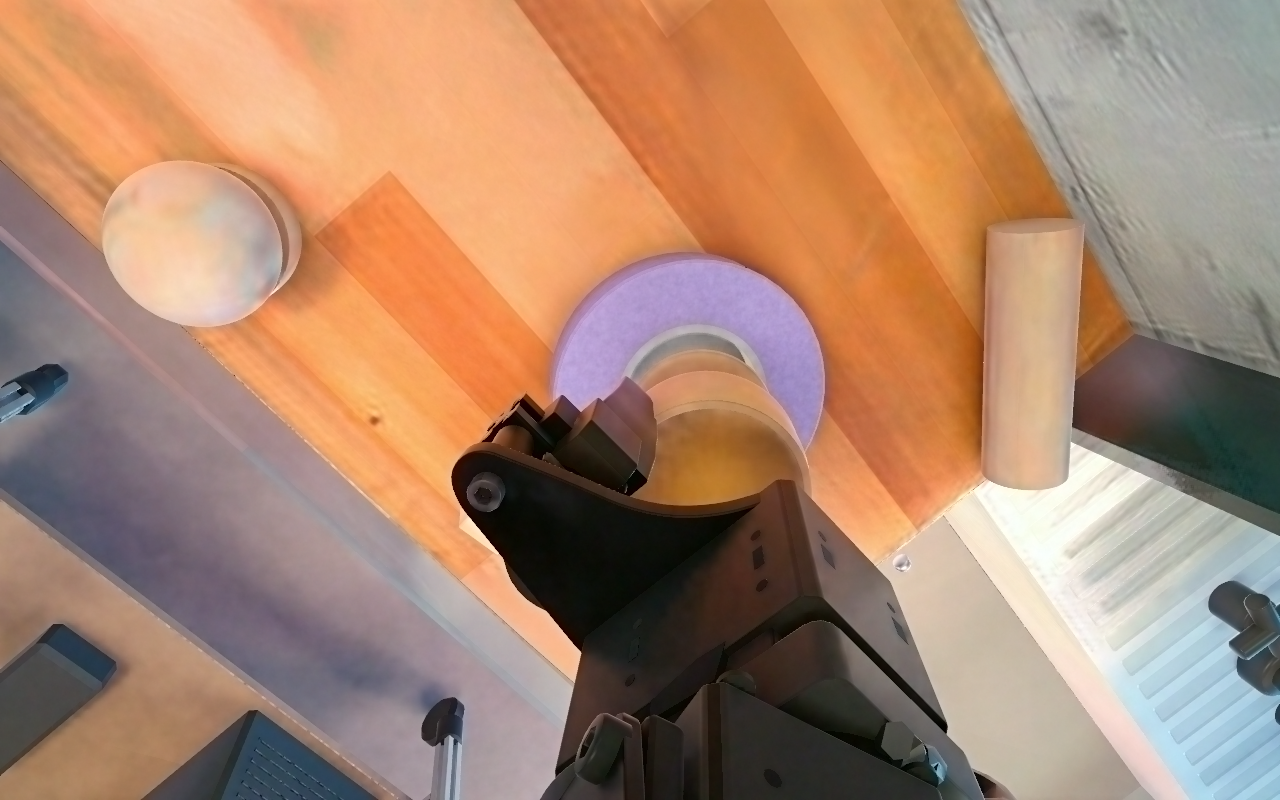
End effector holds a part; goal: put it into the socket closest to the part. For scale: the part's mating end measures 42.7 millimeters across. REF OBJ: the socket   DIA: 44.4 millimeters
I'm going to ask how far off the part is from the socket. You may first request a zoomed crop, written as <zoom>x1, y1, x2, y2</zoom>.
<zoom>530, 220, 820, 510</zoom>
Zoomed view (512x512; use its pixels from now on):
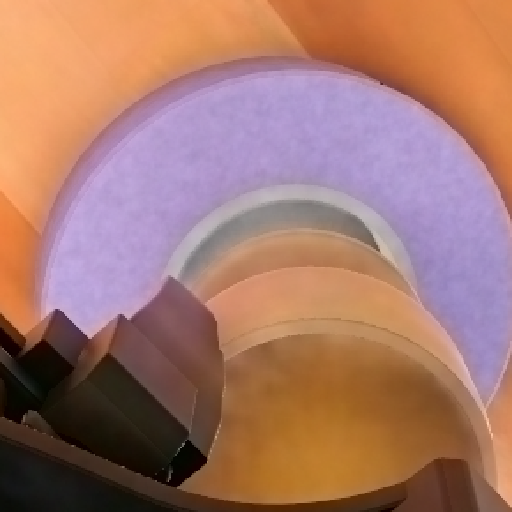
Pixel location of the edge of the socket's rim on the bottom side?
(285,429)
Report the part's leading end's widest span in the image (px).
259 px
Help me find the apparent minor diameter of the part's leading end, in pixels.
244 px
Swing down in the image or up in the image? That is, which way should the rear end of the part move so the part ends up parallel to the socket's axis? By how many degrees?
down, 1°
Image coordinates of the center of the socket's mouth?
(287,317)
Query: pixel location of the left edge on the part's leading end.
(171,352)
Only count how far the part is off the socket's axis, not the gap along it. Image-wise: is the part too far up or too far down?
Too far up
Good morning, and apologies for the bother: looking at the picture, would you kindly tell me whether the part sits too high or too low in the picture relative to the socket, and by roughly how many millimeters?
Too high, by 2.2 mm
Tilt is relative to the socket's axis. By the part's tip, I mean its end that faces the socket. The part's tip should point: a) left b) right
a
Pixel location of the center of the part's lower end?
(300,353)
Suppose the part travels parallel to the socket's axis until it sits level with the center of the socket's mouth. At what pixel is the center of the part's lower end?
(266,306)
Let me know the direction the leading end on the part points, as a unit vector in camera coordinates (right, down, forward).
[0.03, -0.29, 0.96]
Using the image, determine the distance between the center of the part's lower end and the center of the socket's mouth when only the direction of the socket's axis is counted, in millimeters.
25.7 mm
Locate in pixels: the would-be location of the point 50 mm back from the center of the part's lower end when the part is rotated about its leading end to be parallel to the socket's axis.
(391,478)
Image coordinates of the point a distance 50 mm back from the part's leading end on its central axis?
(315,473)
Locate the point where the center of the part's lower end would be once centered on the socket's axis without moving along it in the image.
(323,364)
